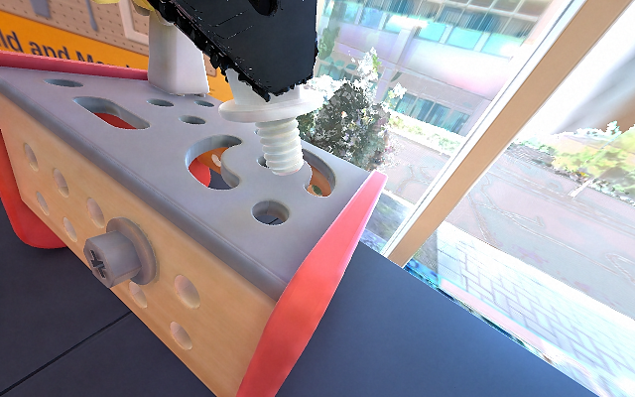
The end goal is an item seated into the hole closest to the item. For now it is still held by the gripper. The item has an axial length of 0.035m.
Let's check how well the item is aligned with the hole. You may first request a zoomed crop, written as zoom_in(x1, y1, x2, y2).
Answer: zoom_in(170, 50, 400, 280)
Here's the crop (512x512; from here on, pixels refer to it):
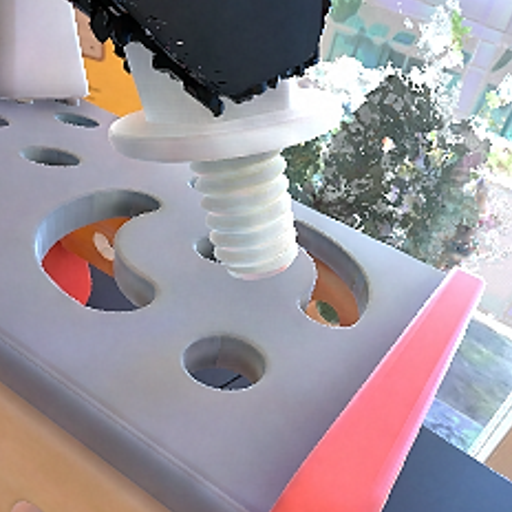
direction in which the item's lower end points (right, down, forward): [0.08, 0.79, 0.61]
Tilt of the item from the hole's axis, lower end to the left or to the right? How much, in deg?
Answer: 22° right
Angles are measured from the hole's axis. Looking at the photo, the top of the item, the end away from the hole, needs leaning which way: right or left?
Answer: right
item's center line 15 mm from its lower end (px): (245, 181)
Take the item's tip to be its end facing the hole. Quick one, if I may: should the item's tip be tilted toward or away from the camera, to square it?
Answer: Toward
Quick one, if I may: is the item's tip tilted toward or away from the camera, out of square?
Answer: Away
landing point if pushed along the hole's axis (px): (243, 339)
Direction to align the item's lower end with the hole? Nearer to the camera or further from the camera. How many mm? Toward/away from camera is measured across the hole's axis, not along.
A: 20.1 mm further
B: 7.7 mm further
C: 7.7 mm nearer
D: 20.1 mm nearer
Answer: C
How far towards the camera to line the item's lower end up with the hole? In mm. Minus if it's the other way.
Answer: 7.7
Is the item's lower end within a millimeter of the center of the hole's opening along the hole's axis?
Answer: no
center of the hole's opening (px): (225, 360)
